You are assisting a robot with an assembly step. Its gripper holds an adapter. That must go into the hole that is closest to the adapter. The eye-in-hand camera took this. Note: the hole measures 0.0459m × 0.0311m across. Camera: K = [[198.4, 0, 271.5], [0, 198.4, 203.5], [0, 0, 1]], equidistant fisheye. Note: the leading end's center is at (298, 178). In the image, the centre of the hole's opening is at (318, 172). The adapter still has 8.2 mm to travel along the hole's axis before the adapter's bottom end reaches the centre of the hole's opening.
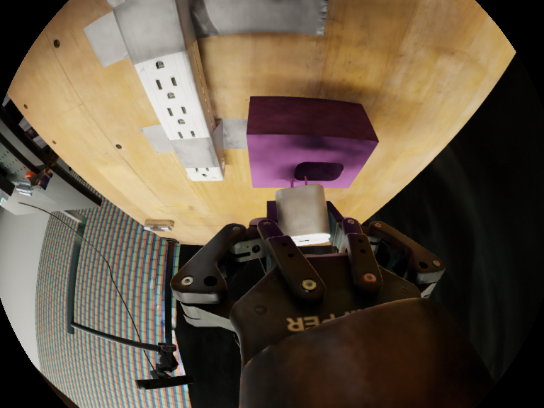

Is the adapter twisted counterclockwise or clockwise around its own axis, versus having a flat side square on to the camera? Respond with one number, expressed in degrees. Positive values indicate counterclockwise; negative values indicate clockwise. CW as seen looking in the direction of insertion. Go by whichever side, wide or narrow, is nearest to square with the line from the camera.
8

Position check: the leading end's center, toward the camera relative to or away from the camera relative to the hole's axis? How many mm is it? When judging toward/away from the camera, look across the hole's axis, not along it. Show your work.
Leading end at (298, 178), hole at (318, 172)
Gap along the axis ≈ 8.2 mm
Pushed straight in, it lands at (297, 170)
Its miss has a component of 3.8 px toward the camera
Scale that way ≈ 0.6 px/mm
Offset = 3.8 / 0.6 = 6.3 mm
Final answer: toward, 6.3 mm

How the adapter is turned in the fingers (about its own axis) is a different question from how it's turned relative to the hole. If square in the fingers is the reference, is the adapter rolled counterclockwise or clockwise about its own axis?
counterclockwise

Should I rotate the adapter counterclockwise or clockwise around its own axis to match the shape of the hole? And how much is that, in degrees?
clockwise, 19°

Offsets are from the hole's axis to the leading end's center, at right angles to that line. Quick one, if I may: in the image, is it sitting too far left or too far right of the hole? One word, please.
left

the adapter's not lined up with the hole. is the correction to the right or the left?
to the right

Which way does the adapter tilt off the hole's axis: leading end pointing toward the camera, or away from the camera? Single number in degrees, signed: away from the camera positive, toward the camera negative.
1

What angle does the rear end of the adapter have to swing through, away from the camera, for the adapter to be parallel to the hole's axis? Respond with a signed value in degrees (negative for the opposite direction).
1

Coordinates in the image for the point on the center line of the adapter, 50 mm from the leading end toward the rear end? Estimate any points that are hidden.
(303, 231)

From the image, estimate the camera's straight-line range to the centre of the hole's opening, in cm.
18.9 cm

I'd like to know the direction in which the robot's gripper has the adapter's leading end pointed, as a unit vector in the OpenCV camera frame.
[-0.01, -0.89, 0.45]

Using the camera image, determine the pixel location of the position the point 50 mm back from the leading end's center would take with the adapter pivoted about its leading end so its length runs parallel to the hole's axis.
(303, 232)
